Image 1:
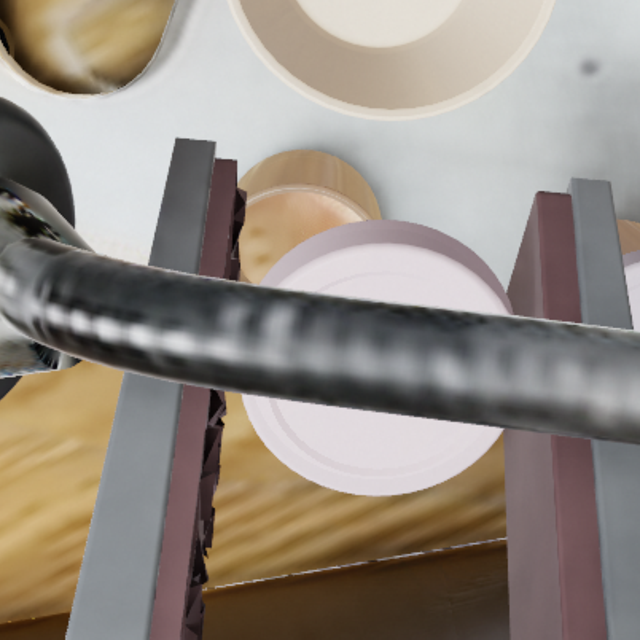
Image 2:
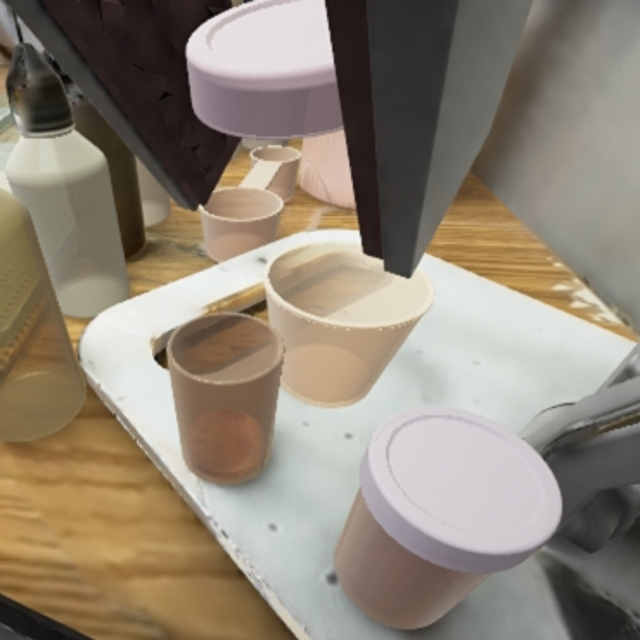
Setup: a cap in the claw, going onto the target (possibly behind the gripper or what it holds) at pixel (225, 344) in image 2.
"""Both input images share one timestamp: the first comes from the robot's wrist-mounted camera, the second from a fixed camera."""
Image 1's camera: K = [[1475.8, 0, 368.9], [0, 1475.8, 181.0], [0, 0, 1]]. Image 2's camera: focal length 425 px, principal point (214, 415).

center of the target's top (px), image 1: (296, 278)
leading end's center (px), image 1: (378, 345)
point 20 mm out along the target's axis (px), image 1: (294, 324)
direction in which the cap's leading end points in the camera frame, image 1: [-0.02, -0.35, 0.94]
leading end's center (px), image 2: (295, 89)
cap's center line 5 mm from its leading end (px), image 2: (296, 32)
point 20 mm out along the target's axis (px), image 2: (225, 235)
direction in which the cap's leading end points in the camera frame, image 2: [0.13, 0.54, 0.83]
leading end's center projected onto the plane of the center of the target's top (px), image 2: (269, 349)
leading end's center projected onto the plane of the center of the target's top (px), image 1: (365, 254)
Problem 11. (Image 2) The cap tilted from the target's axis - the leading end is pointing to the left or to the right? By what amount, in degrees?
5.8 deg right
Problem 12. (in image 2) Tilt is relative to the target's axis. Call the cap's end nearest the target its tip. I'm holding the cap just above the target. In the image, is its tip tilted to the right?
Yes
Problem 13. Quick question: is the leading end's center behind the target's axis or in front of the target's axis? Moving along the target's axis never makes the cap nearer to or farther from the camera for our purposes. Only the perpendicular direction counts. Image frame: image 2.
in front
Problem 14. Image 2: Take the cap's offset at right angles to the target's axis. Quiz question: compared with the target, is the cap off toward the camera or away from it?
Toward it
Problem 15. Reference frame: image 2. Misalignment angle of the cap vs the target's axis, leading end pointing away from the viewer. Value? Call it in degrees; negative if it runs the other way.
+9.6
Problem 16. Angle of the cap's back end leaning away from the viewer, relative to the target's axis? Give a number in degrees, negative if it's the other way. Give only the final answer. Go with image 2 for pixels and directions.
-9.6
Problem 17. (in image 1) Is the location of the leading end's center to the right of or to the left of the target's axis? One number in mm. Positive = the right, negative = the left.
+7.6
